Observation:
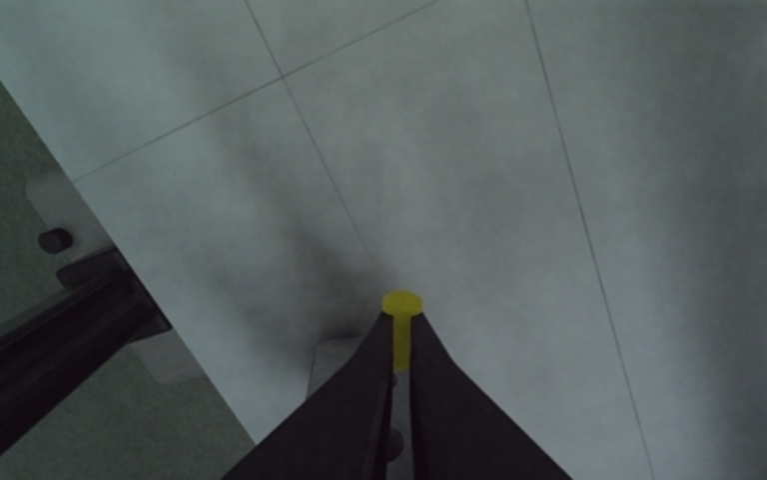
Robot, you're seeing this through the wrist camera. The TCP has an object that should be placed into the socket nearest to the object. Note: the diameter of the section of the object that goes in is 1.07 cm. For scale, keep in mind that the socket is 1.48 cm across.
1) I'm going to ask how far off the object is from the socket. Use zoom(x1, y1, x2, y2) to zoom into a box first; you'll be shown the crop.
zoom(280, 190, 570, 480)
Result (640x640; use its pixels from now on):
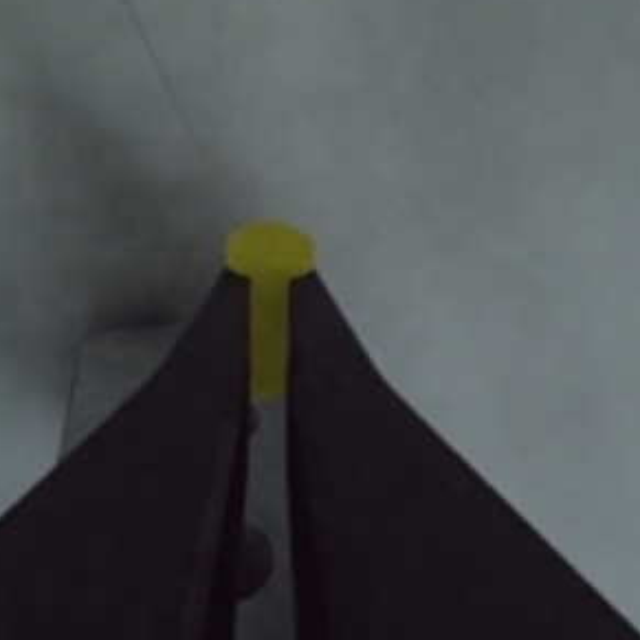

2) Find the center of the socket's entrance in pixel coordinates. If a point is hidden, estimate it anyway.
[226, 559]

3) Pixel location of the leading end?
[261, 391]

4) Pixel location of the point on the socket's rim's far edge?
[224, 520]

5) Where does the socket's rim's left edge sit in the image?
[177, 564]

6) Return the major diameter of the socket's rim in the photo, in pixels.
97 px

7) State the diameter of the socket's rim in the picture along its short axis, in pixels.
82 px

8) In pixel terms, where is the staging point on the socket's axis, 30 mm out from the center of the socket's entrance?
[209, 396]

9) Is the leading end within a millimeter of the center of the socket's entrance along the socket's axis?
no

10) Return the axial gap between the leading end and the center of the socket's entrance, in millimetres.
29.2 mm

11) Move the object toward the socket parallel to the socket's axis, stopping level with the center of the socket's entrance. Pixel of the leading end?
[273, 549]

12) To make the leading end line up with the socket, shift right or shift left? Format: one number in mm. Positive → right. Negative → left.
-7.3

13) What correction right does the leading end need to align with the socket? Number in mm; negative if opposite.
-7.3

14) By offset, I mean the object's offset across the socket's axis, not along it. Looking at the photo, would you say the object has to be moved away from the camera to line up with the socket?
No

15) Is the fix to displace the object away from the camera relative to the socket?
No

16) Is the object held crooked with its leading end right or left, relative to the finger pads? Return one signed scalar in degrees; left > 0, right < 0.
2.5

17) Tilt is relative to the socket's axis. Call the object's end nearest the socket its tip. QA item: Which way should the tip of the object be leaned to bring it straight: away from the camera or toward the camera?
The tip should be leaned 2.8° toward the camera.
